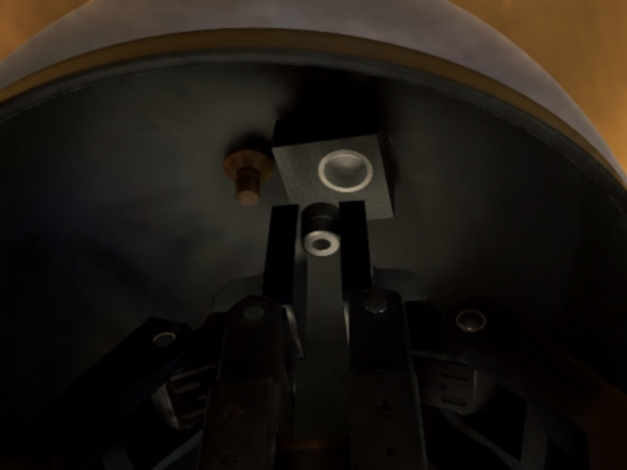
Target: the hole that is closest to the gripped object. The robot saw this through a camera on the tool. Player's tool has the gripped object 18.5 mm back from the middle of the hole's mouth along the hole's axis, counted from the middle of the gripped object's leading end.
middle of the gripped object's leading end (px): (321, 215)
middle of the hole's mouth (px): (345, 171)
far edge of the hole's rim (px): (343, 188)
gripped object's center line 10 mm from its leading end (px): (321, 244)
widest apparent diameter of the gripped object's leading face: 41 px
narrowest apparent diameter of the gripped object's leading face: 28 px
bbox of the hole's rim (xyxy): [323, 154, 367, 188]
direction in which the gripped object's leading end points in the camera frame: [0.00, -0.76, 0.65]
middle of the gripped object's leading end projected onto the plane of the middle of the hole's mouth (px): (326, 171)
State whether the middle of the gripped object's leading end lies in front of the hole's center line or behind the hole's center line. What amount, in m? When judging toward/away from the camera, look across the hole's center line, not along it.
behind, 0.001 m
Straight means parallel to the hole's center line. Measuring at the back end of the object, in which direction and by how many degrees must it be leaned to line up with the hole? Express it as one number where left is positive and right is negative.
+5°
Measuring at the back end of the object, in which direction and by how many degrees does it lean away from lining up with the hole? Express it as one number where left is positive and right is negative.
-5°
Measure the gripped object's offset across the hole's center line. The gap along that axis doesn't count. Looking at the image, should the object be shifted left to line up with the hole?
No
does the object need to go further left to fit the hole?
no
